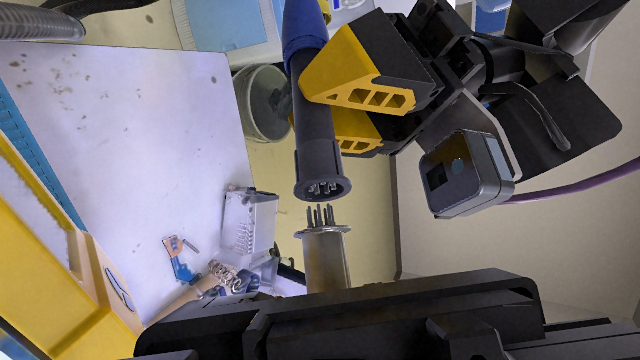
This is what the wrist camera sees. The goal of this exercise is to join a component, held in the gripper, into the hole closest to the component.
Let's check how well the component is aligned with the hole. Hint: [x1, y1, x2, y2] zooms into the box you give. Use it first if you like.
[220, 160, 380, 320]
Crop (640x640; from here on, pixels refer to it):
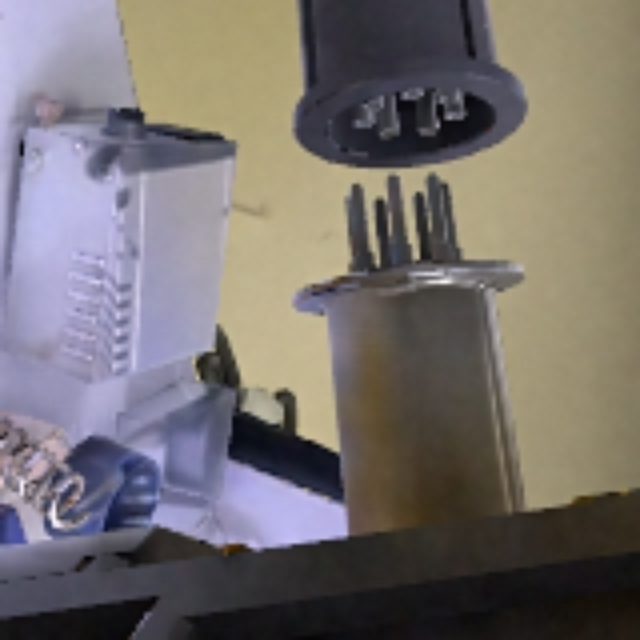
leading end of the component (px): (396, 185)
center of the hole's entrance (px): (411, 126)
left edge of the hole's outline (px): (328, 135)
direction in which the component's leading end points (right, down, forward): [-0.12, -0.94, 0.33]
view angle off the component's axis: 76°
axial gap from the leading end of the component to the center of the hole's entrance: 6.5 mm
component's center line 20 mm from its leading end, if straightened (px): (411, 342)
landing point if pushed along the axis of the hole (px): (391, 139)
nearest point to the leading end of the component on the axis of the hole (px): (416, 173)
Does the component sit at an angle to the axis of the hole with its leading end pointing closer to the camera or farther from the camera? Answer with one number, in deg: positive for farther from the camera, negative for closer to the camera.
-6
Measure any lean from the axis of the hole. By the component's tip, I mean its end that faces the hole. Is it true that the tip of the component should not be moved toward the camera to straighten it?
Yes
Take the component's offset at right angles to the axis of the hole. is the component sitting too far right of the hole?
no
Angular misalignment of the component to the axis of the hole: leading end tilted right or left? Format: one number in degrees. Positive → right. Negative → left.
-1
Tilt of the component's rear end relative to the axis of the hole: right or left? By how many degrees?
1° right
